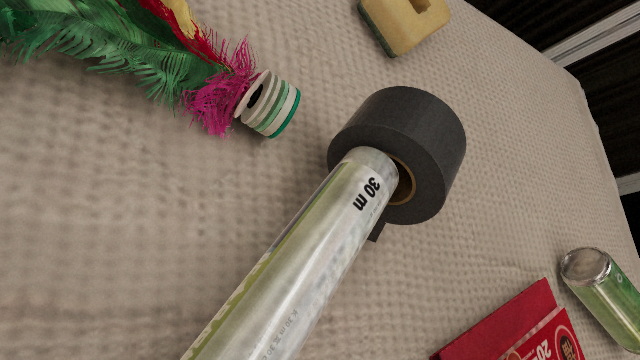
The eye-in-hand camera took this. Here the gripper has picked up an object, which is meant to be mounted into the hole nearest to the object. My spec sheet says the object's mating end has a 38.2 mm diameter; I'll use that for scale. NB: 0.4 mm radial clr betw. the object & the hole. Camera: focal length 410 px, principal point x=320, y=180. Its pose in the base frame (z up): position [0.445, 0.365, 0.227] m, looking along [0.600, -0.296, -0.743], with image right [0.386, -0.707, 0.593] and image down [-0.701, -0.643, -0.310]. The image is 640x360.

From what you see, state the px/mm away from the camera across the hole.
1.1

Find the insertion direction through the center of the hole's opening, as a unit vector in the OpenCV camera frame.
[0.47, -0.61, 0.63]

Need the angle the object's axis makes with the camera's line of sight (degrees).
45 degrees

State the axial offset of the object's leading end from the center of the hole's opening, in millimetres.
2 mm

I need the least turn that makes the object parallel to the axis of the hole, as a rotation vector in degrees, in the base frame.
[0, 0, 1]

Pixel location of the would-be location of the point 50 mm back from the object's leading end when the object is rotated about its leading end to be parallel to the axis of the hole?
x=335, y=224

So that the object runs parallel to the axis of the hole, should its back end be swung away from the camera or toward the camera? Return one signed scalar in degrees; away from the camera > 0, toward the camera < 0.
1

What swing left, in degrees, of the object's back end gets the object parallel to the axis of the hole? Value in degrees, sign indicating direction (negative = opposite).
-1

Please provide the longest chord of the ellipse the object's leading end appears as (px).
59 px

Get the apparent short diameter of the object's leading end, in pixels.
42 px

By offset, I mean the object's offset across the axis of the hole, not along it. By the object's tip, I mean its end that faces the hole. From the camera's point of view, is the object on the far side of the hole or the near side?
The near side

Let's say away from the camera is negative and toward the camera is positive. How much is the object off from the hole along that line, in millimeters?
+3 mm

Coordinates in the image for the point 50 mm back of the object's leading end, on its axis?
x=334, y=223

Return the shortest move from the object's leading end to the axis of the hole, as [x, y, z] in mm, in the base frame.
[-1.2, -9.2, 0.5]

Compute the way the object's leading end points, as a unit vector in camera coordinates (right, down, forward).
[0.49, -0.60, 0.64]

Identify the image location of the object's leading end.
x=371, y=169

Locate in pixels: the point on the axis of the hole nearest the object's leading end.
x=381, y=180

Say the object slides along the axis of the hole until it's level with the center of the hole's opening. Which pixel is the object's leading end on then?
x=372, y=168
